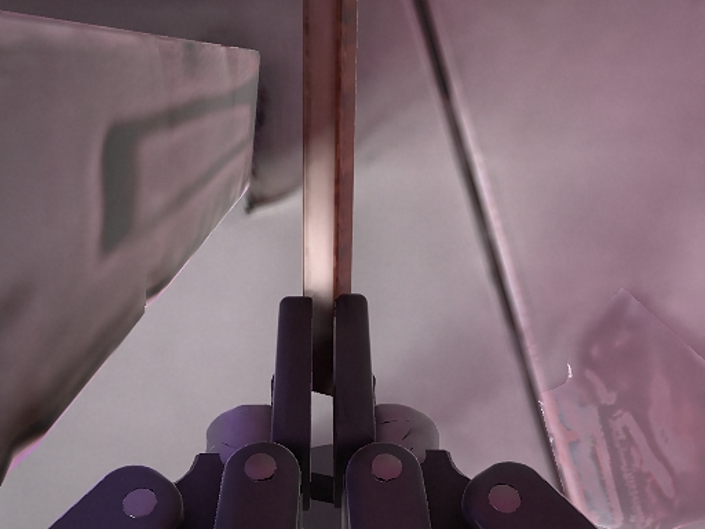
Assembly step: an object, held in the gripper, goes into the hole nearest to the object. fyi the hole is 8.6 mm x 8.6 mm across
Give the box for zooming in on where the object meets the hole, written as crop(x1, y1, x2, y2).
crop(150, 189, 490, 529)
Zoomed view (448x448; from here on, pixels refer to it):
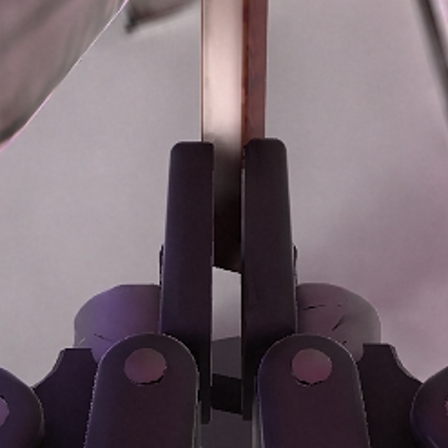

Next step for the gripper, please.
Swing the object's back end 12.6 degrees to the right and 7.7 degrees nearer to the camera, pivoting on its leading end. Roll it 22.1 degrees anticlockwise, as seen from its back end. Move the object 6.1 mm to the right and 3.7 mm further from the camera. Then push it straight in.

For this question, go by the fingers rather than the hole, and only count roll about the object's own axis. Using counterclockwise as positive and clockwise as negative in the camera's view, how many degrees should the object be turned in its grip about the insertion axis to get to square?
+26.8°

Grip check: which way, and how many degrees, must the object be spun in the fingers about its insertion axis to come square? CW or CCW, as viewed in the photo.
CCW 26.8°

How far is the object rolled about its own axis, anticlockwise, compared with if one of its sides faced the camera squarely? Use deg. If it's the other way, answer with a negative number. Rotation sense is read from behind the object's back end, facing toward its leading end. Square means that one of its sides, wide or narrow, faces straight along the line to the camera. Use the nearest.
-26.0
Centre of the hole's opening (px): (231, 394)
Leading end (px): (232, 259)
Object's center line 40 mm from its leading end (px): (234, 24)
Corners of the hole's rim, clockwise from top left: (211, 372), (256, 382), (253, 417), (206, 407)
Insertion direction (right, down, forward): [-0.22, 0.84, 0.50]
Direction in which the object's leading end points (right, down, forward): [-0.02, 0.93, 0.36]
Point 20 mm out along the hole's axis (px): (255, 312)

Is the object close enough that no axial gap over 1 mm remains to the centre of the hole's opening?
No
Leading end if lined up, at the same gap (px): (271, 256)
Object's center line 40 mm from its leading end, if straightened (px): (288, 48)
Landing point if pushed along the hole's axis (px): (194, 400)
